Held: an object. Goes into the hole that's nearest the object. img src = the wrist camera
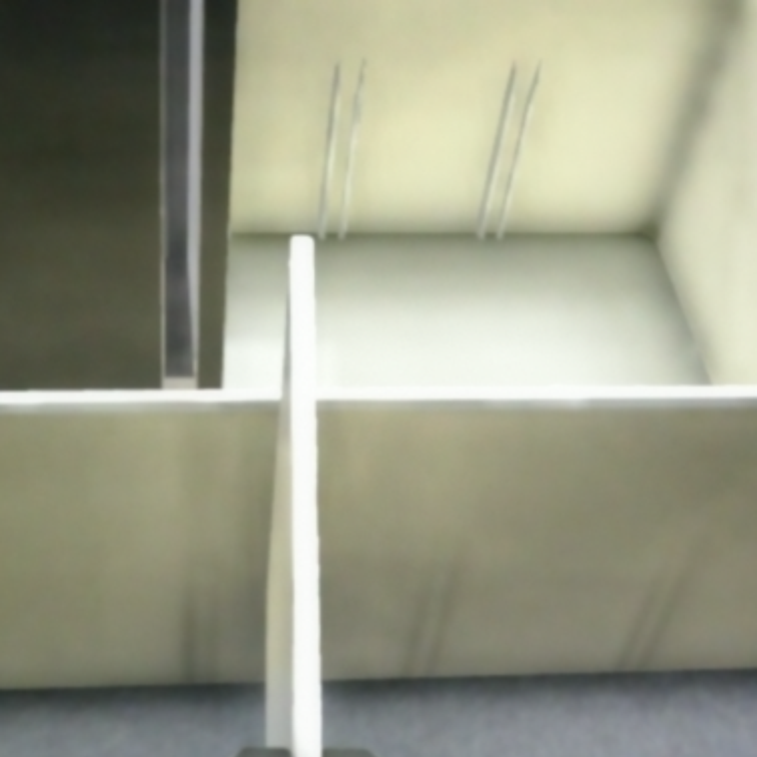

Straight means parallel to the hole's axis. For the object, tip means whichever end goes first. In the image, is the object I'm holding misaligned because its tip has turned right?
Yes
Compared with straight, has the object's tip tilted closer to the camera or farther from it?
Closer to the camera.
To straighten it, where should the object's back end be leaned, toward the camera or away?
It should be leaned toward the camera.
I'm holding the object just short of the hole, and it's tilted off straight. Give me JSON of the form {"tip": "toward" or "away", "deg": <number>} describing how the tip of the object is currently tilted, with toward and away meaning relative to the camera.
{"tip": "toward", "deg": 4.5}
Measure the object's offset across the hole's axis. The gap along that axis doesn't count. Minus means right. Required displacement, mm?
11.0 mm
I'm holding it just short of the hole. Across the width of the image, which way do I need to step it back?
To the left.
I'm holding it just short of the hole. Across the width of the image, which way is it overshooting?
To the right.
